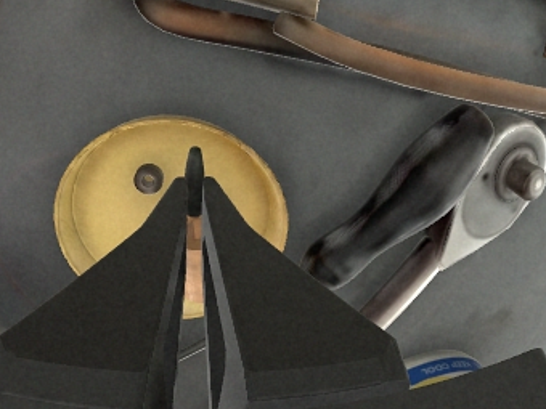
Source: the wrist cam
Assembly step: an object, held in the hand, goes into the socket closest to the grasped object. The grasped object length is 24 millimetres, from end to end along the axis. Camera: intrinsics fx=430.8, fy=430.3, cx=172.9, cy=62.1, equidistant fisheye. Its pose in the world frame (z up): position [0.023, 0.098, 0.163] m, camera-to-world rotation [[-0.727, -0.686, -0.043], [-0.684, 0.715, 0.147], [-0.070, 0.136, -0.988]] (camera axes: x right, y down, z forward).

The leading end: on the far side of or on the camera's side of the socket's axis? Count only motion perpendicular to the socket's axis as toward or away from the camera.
camera's side

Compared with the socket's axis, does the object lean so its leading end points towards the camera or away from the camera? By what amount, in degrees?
9° away

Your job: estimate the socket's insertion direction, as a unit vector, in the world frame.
[-0.73, 0.63, -0.24]

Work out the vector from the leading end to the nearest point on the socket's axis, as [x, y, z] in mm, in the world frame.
[0.3, -0.8, -3.1]

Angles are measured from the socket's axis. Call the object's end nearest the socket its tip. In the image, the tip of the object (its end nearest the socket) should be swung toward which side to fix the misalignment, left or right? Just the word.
right

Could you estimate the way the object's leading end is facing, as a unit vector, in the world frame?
[-0.63, 0.67, -0.38]

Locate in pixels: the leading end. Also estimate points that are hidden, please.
[194, 211]

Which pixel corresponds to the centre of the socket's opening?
[198, 228]

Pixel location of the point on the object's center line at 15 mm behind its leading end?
[194, 174]

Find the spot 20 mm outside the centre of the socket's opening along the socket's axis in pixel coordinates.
[192, 176]

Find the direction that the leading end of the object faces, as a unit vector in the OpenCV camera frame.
[0.03, 0.87, 0.50]

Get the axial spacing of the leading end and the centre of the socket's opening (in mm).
10

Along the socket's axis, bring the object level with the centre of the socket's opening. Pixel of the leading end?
[197, 236]
